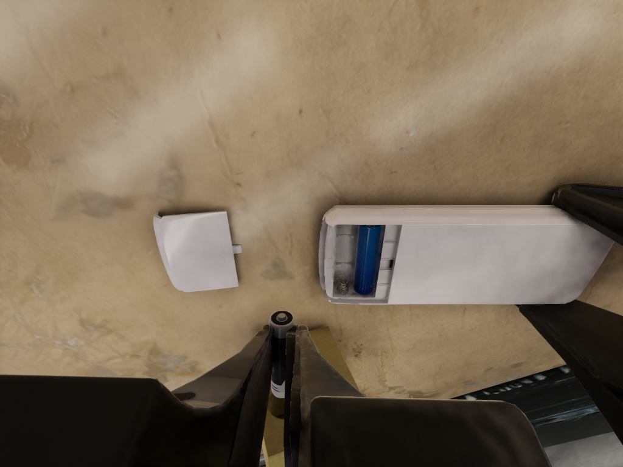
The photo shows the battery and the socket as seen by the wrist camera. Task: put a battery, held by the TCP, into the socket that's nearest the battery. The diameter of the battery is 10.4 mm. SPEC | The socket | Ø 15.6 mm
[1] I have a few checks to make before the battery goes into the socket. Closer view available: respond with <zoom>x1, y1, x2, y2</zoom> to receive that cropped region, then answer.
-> <zoom>210, 297, 380, 467</zoom>
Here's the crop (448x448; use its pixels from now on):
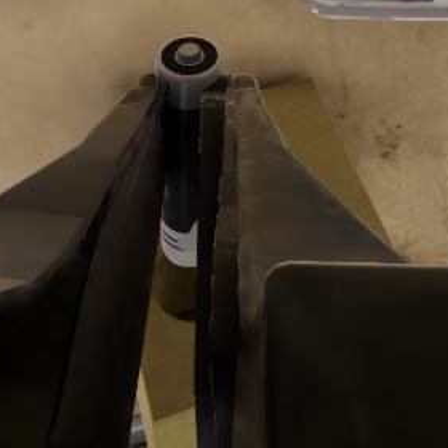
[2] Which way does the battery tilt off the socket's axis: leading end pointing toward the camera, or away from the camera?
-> Toward
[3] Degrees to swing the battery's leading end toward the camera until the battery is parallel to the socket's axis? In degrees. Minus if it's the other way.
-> -8
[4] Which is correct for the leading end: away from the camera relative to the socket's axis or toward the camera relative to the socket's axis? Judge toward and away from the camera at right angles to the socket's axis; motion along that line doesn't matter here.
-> Toward
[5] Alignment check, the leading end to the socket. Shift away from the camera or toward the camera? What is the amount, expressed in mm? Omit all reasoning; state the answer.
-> 2.9 mm away
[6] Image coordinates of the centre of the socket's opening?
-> (193, 279)
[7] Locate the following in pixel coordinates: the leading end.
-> (190, 242)
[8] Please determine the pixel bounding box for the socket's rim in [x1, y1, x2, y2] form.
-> [151, 240, 233, 320]
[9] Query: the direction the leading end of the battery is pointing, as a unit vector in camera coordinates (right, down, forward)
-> [-0.03, 0.89, 0.45]
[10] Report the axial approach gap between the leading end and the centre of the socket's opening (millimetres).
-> 17.4
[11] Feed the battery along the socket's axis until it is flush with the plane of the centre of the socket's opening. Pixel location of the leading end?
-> (192, 294)
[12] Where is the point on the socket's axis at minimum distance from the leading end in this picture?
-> (191, 227)
